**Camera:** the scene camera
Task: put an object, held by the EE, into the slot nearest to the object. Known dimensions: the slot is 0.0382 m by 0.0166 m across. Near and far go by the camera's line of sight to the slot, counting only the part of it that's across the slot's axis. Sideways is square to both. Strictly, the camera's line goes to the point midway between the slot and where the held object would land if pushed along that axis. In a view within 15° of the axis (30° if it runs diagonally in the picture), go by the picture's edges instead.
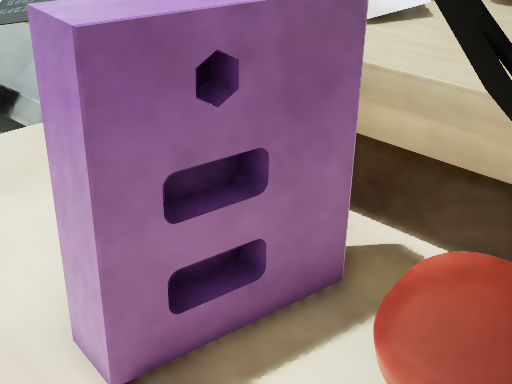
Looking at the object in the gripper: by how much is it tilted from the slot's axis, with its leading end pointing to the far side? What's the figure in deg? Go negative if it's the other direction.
-7
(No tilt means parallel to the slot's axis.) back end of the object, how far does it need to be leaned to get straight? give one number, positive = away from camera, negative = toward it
-7°
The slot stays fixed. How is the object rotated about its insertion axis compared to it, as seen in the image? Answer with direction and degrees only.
counterclockwise 21 degrees
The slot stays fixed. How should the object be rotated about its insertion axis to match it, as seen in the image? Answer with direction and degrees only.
clockwise 21 degrees
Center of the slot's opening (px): (218, 184)
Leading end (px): (396, 296)
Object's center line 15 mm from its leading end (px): (455, 330)
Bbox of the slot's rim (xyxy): [162, 147, 268, 223]
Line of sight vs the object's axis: 67°
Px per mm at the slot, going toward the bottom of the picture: 3.4
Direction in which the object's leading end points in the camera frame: [-0.69, -0.38, 0.61]
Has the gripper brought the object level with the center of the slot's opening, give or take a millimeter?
No
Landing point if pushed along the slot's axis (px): (219, 184)
